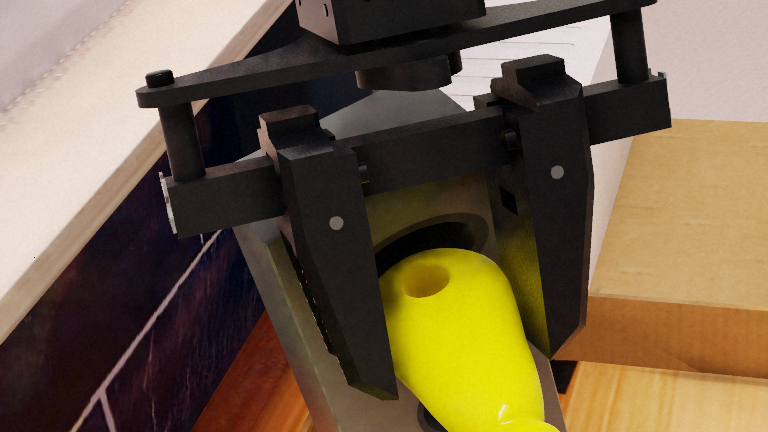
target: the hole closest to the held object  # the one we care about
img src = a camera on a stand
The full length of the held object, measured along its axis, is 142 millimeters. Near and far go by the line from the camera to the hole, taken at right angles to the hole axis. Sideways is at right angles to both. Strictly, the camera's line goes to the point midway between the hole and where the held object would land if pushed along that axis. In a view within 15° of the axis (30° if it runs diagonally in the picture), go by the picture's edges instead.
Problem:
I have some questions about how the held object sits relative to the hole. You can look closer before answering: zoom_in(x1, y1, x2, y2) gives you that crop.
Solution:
zoom_in(190, 62, 560, 432)
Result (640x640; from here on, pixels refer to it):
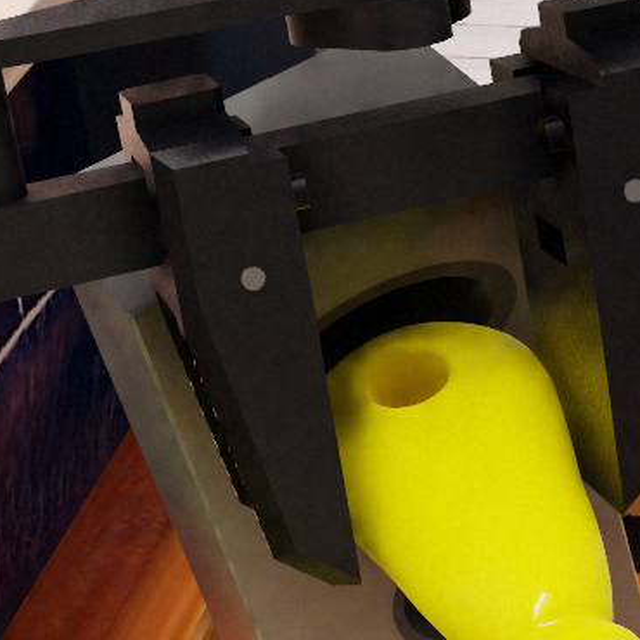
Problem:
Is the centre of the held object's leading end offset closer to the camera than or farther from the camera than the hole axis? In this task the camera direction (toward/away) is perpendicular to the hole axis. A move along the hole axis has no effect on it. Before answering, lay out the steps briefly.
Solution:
Leading end at (384, 348), hole at (381, 353)
Gap along the axis ≈ 1.6 mm
Pushed straight in, it lands at (379, 343)
Its miss has a component of 9.5 px closer to the camera
Scale that way ≈ 6.04 px/mm
Offset = 9.5 / 6.04 = 1.6 mm
Answer: closer
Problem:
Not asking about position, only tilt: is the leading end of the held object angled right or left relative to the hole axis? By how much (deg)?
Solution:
right, 11°
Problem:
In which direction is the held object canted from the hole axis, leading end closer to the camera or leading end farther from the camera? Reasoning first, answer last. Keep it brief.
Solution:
If it were straight, the held object would be seen about 40° from end-on
It's seen about 48° from end-on
Its tail end leans 48 - 40 = 8° farther from the camera, so its leading end points closer to the camera
Answer: closer
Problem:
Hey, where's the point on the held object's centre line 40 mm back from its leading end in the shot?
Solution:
(510, 577)
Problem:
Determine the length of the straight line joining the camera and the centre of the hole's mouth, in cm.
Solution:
29.4 cm
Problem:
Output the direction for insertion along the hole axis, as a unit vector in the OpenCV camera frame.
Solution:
[-0.43, -0.44, 0.79]
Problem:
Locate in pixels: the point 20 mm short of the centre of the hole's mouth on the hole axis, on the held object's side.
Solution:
(455, 431)
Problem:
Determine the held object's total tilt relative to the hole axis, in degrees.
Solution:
13°
